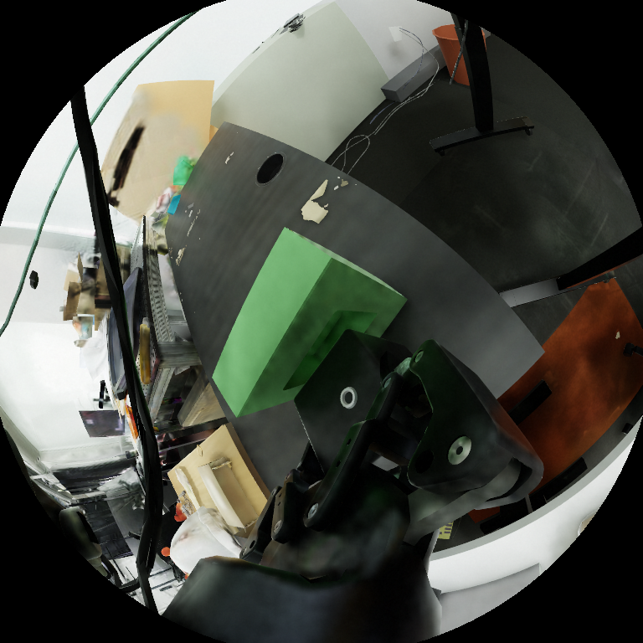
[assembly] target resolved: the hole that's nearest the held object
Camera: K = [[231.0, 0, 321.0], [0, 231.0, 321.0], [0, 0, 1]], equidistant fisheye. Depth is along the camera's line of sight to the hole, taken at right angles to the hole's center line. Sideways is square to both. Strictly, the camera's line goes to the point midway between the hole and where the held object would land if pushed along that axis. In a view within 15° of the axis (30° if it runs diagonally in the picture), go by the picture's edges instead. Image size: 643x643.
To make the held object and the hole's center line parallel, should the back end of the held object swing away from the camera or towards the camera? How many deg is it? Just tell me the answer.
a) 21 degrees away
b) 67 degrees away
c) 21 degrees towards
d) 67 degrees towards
a

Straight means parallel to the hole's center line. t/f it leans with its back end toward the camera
true

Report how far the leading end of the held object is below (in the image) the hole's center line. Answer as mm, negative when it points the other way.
3

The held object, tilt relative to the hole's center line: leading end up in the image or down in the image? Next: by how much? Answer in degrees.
10 degrees up

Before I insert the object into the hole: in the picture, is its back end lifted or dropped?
Dropped

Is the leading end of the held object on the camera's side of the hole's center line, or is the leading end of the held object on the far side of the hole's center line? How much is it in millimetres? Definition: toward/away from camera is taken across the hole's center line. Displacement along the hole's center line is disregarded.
Unclear from this view: probably between 0 mm and 11 mm to the far side. I'd look again from closer, or from another side.

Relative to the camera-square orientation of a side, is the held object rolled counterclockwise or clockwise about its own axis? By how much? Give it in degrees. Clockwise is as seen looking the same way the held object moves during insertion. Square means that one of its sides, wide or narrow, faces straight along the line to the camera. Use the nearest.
29 degrees counterclockwise
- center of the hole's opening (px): (334, 349)
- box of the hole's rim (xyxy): [281, 306, 377, 391]
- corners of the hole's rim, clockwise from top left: (338, 306), (377, 313), (331, 375), (281, 391)
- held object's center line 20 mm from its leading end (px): (363, 389)
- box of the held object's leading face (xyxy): [292, 323, 403, 402]
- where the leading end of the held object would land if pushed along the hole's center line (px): (333, 354)
